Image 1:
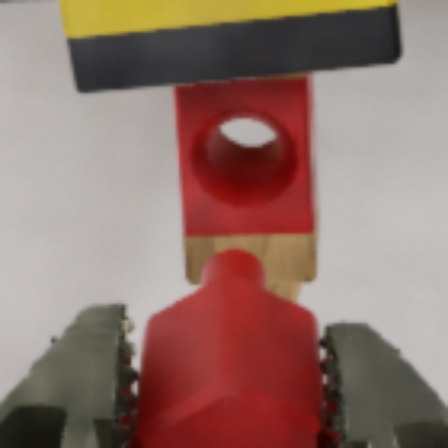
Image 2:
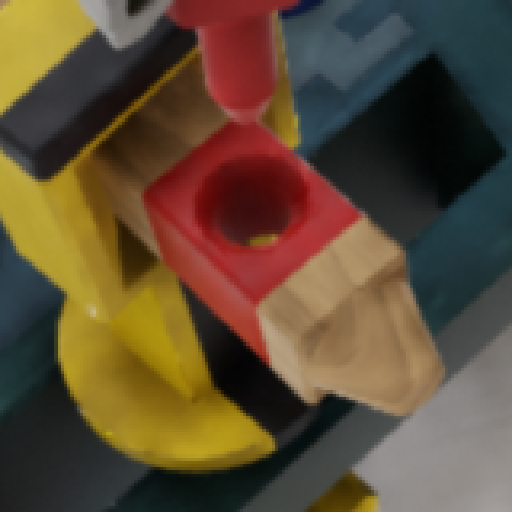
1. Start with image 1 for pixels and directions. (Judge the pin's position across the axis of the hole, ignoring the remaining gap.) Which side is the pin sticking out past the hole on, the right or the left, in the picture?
right
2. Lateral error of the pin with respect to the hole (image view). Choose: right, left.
Right
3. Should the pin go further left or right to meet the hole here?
left
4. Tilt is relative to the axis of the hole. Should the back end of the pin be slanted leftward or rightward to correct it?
It should be slanted leftward.
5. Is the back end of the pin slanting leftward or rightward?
It slants rightward.
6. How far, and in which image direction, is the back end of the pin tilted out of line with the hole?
3° to the right
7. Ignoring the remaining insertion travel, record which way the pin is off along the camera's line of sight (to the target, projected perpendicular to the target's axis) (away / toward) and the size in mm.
Away, 3.1 mm
